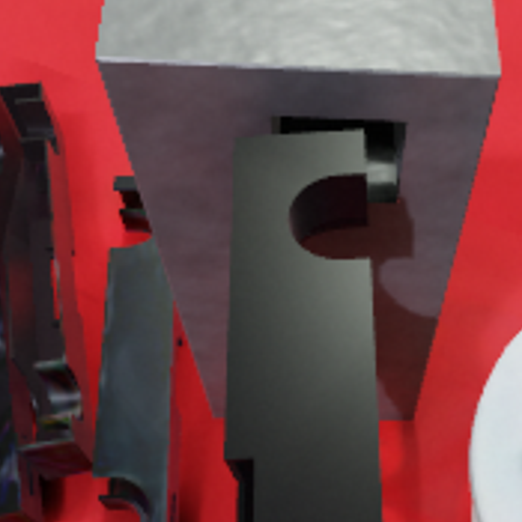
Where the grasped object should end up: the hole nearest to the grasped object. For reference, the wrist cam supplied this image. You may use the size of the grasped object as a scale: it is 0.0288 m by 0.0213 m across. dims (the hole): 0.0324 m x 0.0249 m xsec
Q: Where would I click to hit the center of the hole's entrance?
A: [338, 162]

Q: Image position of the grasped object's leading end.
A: [305, 172]

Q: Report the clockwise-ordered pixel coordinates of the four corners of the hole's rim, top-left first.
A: [269, 115], [407, 121], [397, 203], [277, 199]

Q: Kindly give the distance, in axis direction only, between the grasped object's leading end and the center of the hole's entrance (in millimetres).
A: 11.4 mm

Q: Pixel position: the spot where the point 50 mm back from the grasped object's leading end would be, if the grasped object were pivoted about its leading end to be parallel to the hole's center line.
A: [301, 353]

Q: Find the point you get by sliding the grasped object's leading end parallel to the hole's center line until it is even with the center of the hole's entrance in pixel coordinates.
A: [305, 136]

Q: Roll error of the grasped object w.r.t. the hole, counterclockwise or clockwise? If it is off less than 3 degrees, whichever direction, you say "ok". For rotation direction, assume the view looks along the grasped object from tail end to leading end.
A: Counterclockwise

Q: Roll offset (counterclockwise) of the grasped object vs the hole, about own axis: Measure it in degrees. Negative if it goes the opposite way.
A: +5

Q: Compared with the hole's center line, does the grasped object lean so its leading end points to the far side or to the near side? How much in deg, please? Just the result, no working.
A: Near side, 1 degree

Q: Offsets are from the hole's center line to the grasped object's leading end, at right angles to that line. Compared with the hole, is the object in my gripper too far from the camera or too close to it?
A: It's too close to the camera.

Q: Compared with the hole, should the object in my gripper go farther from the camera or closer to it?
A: It should go farther from the camera.
